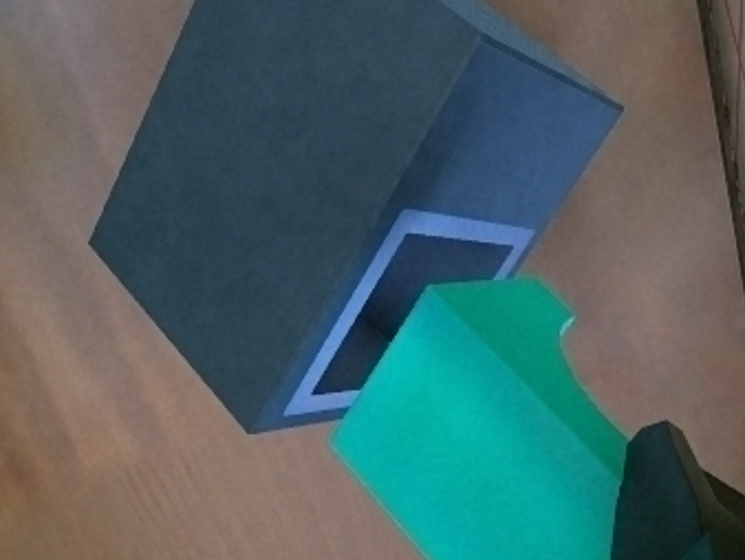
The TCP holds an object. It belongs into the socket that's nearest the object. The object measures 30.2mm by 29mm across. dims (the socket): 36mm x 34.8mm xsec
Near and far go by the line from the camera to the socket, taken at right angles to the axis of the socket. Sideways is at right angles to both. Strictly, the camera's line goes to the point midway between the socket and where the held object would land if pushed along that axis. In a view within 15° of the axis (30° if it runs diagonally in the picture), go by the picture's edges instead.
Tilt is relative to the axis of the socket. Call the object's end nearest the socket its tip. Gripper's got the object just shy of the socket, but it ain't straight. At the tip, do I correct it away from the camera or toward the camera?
Away
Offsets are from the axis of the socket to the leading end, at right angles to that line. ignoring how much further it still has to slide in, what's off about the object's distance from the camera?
it's too close
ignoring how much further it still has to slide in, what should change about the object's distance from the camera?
make it farther
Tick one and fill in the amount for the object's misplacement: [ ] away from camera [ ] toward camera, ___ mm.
Toward camera, 24.8 mm
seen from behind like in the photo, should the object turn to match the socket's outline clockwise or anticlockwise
clockwise
